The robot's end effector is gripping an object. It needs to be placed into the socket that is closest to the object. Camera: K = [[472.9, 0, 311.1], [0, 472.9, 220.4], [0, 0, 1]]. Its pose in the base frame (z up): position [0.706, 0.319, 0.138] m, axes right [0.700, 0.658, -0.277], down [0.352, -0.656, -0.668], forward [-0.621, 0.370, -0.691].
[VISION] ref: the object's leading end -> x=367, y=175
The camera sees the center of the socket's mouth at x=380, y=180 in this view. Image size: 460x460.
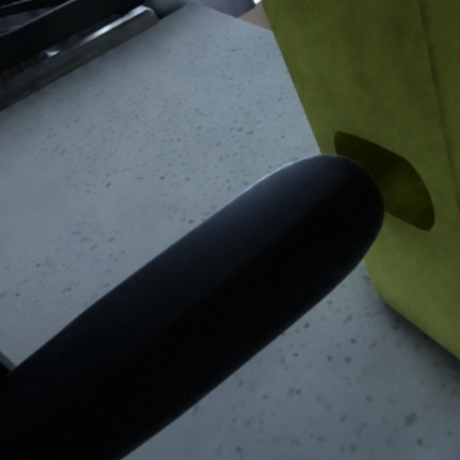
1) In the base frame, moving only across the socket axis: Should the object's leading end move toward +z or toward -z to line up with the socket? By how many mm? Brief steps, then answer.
Move toward the bottom of the picture ≈ 2.6 mm, along [0.71, -0.12, -0.69]
Move further from the camera ≈ 0.2 mm, along [-0.68, 0.11, -0.72]
z: 2.6 × -0.69 + 0.2 × -0.72 = -1.9 mm
=> -z, 1.9 mm
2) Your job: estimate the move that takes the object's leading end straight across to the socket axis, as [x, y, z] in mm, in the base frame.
[1.7, -0.3, -1.9]
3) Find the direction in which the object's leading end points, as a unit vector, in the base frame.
[0.17, 0.99, 0.02]
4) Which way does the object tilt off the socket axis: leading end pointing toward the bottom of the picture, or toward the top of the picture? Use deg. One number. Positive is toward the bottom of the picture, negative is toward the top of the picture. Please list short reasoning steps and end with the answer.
Leading end at x=367, y=175
50 mm back along its center line: x=182, y=321
If it were straight, that would be at x=180, y=320
The difference has a component of 2.1 px toward the bottom of the picture
At about 5.09 px/mm, that's 2.1 / 5.09 = 0.4 mm
Its back end leans asin(0.4 / 50) = 0° that way
=> 0
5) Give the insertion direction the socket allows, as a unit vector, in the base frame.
[0.16, 0.99, 0.00]
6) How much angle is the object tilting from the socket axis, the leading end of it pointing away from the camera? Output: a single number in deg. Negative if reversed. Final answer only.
-1
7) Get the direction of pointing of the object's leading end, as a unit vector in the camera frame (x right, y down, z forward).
[0.76, -0.60, 0.24]
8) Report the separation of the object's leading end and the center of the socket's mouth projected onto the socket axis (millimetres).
1.9 mm
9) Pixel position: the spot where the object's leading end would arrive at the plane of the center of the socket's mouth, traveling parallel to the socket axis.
x=373, y=170
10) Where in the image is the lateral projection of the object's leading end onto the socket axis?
x=374, y=184
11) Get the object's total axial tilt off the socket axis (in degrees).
1 degree
